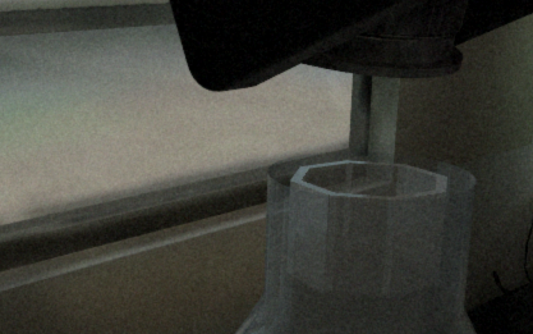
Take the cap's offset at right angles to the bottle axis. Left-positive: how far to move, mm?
-4.4 mm
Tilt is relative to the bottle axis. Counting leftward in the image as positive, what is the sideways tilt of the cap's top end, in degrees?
-8°
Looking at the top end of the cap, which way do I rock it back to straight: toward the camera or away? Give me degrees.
Away from the camera, 6°
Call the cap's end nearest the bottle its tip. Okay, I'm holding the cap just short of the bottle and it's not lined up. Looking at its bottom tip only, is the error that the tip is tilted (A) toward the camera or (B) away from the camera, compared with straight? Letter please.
B
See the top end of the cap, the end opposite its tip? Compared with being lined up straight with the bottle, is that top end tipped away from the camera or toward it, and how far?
Toward the camera, 6 degrees.
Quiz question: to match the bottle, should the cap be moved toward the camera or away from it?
Away from it
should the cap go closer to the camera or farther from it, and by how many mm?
farther from the camera, 11.2 mm
